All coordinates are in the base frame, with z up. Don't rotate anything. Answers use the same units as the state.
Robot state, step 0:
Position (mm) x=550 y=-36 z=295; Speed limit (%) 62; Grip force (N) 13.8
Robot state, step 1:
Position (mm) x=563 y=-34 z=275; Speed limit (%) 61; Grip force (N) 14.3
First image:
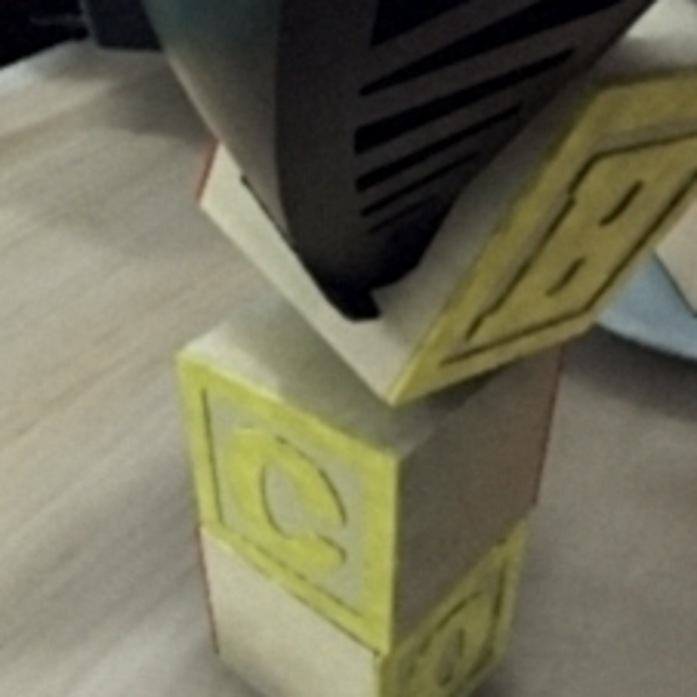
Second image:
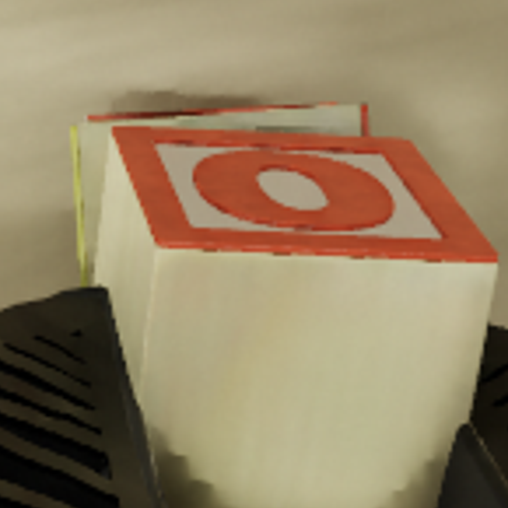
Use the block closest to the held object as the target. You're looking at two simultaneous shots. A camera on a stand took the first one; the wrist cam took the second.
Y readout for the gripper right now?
-34 mm
